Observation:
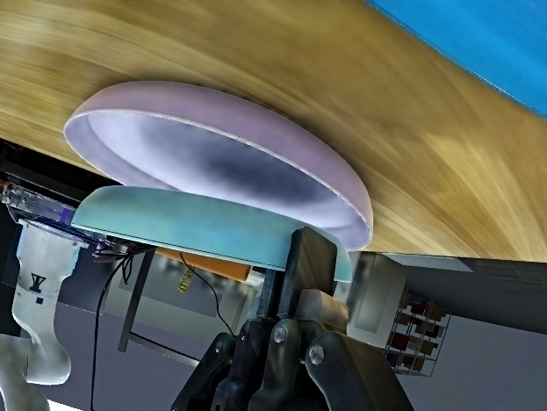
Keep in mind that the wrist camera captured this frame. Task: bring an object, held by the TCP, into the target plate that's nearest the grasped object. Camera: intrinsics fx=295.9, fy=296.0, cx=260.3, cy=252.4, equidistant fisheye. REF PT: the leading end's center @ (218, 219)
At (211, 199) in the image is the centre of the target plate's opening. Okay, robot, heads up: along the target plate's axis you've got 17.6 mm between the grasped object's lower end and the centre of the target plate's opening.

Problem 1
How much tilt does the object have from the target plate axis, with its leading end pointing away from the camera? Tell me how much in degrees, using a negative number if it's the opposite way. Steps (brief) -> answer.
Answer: If it were straight, the object would be seen about 81° from end-on
It's seen about 84° from end-on
Its tail end leans 84 - 81 = 3° away from the camera, so its leading end points towards the camera
Answer: -3
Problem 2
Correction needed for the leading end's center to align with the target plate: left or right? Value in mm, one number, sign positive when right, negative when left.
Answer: -9.6
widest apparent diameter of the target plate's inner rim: 321 px
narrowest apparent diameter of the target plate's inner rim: 85 px
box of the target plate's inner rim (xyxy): [65, 113, 369, 251]
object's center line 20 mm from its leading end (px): (212, 248)
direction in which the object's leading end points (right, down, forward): [0.20, -0.98, 0.03]
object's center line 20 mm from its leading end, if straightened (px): (208, 247)
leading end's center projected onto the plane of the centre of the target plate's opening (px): (227, 195)
